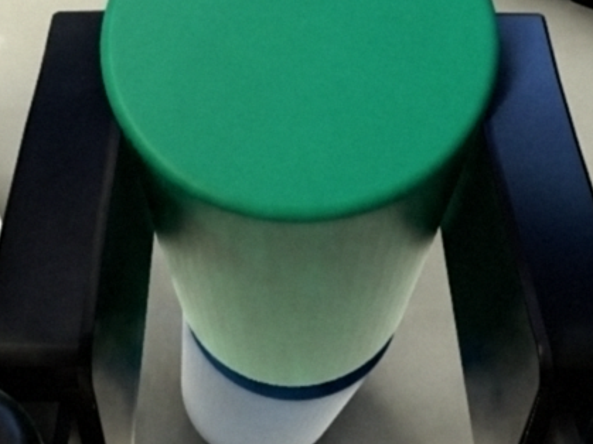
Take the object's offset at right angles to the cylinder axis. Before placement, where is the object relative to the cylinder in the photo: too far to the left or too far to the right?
It's too far to the left.
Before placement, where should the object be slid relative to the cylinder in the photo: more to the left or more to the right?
It should be slid more to the right.
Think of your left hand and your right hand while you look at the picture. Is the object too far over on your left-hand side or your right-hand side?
It's too far over on the left-hand side.
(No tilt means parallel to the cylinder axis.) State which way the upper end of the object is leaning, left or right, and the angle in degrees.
Left, 5 degrees
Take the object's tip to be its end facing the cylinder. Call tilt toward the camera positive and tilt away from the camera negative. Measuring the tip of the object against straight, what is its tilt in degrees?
-2°
